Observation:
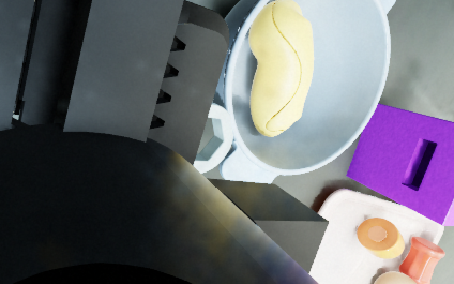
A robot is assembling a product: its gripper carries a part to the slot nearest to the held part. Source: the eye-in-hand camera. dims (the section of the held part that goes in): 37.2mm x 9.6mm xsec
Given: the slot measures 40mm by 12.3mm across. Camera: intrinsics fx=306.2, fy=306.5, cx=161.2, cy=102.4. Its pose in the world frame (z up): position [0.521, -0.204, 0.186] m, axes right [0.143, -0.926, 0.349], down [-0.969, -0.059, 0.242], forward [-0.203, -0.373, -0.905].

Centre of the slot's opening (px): (418, 164)
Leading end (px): (226, 140)
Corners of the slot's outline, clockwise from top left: (419, 137), (437, 143), (417, 191), (400, 183)
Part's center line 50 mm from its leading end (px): (147, 131)
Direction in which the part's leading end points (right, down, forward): [0.86, 0.15, 0.49]
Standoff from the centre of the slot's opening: 180.8 mm
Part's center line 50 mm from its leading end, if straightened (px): (143, 129)
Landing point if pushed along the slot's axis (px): (416, 164)

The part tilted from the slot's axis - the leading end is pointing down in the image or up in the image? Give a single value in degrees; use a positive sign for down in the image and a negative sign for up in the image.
-1

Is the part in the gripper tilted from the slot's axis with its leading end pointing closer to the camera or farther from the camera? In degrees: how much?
Farther, 7°

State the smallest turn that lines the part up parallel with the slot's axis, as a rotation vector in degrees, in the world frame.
[-6, 1, 1]

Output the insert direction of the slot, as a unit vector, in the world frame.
[-0.10, -1.00, 0.00]

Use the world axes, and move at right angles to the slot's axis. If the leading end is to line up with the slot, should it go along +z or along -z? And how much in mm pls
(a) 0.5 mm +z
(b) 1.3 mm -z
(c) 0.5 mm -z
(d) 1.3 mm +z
d

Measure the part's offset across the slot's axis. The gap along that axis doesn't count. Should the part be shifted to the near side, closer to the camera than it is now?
Yes

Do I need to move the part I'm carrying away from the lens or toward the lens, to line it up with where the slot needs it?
I need to move it toward the lens.
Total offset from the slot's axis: 1.6 mm
